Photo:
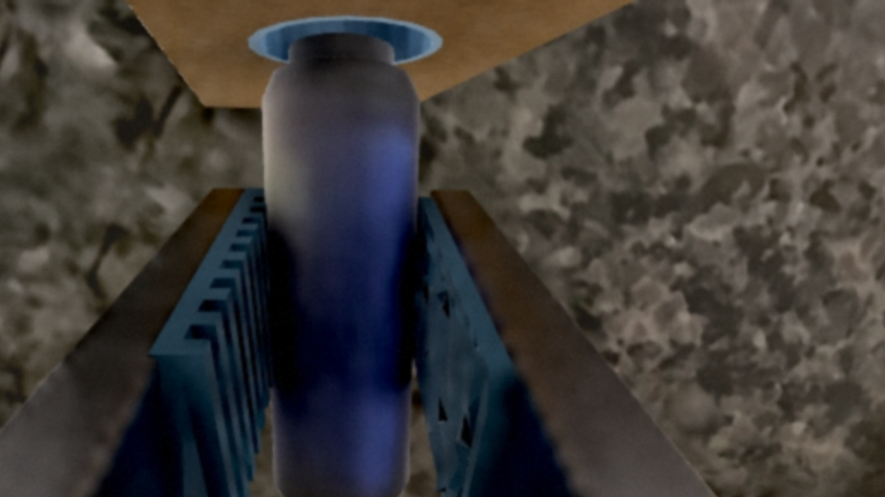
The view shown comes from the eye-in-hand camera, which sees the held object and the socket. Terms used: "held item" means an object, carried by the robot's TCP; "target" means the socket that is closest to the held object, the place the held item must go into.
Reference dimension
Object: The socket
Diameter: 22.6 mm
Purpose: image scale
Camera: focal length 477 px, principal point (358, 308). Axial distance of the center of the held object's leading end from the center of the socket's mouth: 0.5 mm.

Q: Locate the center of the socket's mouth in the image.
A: (345, 47)

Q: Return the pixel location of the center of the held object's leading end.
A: (341, 51)

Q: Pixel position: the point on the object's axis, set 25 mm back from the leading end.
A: (341, 240)

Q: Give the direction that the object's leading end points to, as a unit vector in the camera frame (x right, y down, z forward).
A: [0.01, -0.98, -0.20]

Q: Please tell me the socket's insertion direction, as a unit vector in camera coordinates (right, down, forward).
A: [-0.01, -0.96, -0.27]

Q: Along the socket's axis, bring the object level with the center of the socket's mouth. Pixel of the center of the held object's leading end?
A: (341, 47)

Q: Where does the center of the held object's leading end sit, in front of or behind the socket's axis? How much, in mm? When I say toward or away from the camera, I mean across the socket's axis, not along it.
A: 0.1 mm behind

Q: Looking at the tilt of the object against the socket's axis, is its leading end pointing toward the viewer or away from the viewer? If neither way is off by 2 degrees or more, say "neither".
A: away

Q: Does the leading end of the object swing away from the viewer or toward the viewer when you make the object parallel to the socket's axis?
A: toward

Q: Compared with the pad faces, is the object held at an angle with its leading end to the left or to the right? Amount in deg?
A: 0 degrees
